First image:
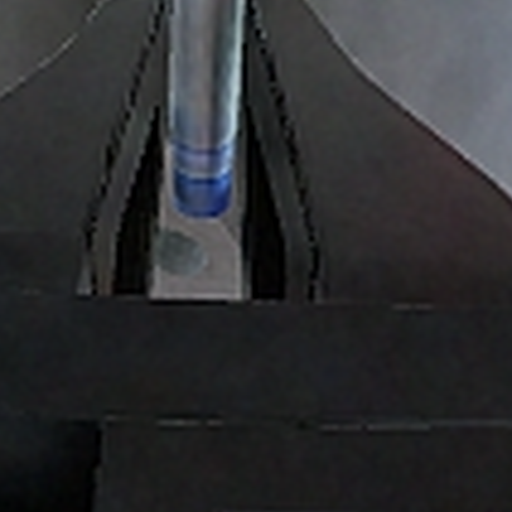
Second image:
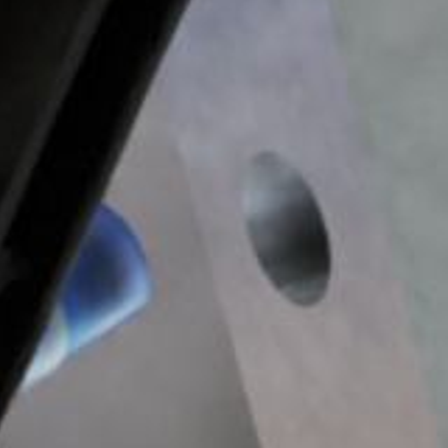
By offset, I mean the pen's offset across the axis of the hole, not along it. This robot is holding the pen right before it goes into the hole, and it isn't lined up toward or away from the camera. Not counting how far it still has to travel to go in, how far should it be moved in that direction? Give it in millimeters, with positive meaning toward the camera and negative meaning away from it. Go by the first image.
-3 mm

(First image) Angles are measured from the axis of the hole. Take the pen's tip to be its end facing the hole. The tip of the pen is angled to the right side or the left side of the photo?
It is angled to the right side.

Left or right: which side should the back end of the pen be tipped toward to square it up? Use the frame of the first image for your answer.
Right

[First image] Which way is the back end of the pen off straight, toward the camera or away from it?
Toward the camera, by 5°.
